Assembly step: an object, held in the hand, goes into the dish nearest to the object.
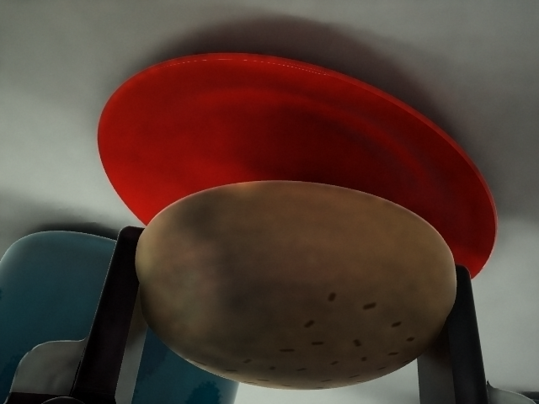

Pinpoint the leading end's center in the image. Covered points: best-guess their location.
(295, 261)
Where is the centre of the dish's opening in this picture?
(281, 207)
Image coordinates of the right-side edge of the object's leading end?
(440, 280)
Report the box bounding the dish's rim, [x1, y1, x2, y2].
[117, 78, 462, 293]
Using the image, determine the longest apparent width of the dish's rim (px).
355 px
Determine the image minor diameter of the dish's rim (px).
193 px
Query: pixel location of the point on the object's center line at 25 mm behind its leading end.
(289, 372)
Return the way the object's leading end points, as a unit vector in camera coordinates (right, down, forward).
[0.07, -0.83, 0.55]
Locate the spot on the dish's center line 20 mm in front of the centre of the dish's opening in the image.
(258, 277)
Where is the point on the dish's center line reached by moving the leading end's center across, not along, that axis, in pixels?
(261, 268)
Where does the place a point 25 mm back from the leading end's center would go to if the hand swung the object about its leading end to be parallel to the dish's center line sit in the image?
(263, 367)
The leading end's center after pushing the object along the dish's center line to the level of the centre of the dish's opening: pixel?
(314, 198)
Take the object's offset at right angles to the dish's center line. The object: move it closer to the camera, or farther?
Farther
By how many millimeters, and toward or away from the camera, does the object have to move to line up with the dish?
8 mm away from the camera.
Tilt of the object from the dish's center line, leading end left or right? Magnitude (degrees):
left, 12°
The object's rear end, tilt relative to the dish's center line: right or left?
right
